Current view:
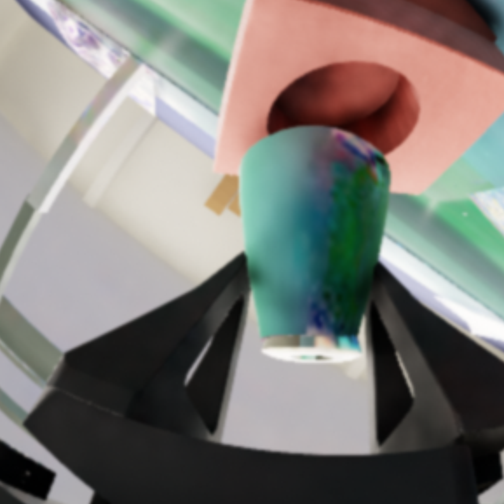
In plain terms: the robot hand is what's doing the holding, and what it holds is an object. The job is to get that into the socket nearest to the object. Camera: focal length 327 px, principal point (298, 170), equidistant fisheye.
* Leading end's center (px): (314, 175)
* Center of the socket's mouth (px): (345, 124)
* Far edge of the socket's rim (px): (350, 168)
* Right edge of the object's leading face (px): (385, 169)
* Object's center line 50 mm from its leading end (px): (309, 291)
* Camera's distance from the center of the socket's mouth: 13.5 cm
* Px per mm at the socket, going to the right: 2.4
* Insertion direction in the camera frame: [-0.08, -0.82, 0.57]
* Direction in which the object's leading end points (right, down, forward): [0.06, -0.77, 0.64]
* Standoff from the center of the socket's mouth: 13.8 mm
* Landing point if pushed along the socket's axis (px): (311, 149)
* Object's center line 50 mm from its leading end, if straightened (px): (330, 294)
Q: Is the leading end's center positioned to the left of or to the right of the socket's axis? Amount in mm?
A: Left, 16.5 mm
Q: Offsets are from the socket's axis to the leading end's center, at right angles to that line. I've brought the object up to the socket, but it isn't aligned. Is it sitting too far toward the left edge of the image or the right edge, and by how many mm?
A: The left edge, 16.5 mm
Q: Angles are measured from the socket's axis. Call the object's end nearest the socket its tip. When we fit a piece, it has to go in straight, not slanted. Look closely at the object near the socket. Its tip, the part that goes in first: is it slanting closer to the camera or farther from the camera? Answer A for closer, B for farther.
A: B
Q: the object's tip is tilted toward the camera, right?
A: no
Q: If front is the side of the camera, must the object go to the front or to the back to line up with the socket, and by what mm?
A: To the front, 12.6 mm.
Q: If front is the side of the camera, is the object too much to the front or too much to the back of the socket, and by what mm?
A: Too much to the back, 12.6 mm.
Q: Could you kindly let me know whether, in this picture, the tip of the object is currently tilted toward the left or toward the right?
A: The tip is tilted toward the right.
